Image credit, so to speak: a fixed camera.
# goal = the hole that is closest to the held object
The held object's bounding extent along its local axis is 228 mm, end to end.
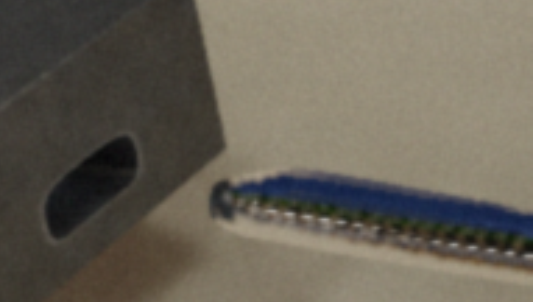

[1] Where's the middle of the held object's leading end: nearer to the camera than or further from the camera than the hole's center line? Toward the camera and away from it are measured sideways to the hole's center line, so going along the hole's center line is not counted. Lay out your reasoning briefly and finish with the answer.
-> Leading end at (224, 191), hole at (92, 184)
Gap along the axis ≈ 17.1 mm
Pushed straight in, it lands at (110, 183)
Its miss has a component of 18.0 px further from the camera
Scale that way ≈ 4.56 px/mm
Offset = 18.0 / 4.56 = 3.9 mm
So: further
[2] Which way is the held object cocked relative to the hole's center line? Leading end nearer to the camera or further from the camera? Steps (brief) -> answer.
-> If it were straight, the held object would be seen about 58° from end-on
It's seen about 62° from end-on
Its back end leans 62 - 58 = 4° further from the camera, so its leading end points nearer to the camera
So: nearer
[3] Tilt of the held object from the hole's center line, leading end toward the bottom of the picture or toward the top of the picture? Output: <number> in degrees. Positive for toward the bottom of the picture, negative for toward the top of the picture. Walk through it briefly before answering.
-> Leading end at (224, 191)
30 mm back along its center line: (453, 234)
If it were straight, that would be at (447, 206)
The difference has a component of 27.5 px toward the bottom of the picture
At about 8.7 px/mm, that's 27.5 / 8.7 = 3.2 mm
Its back end leans asin(3.2 / 30) = 6° that way, so its leading end points toward the top of the picture
So: -6
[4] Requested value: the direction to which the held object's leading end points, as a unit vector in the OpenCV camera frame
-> [-0.78, -0.16, 0.60]
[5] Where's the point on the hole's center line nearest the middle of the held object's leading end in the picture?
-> (206, 192)
